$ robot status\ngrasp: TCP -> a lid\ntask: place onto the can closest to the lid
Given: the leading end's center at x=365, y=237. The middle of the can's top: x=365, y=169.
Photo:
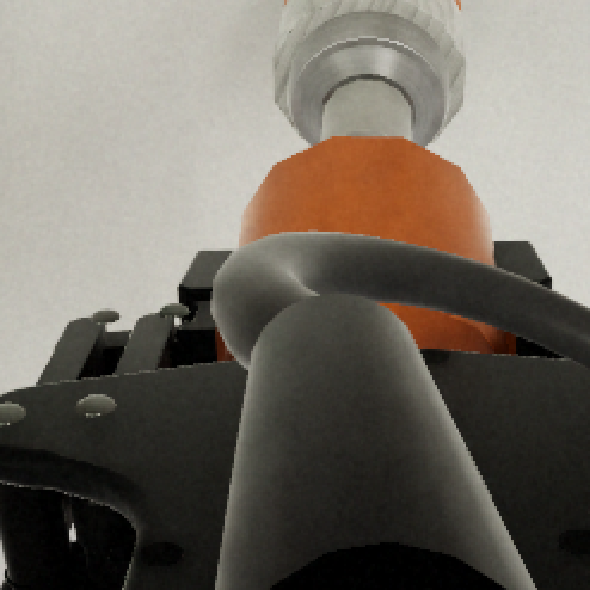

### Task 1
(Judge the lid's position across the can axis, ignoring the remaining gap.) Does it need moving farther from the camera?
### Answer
Yes.
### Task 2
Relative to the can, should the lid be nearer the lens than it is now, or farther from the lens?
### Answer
Farther
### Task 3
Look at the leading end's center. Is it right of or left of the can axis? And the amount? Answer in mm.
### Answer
0.5 mm right
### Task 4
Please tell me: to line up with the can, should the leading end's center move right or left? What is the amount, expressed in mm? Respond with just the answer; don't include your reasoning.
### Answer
0.5 mm left
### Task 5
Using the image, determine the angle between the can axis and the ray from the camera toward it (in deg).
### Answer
35
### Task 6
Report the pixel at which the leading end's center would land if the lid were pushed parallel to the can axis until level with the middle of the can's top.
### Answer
x=368, y=152
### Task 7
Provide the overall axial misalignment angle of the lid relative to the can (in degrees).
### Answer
1
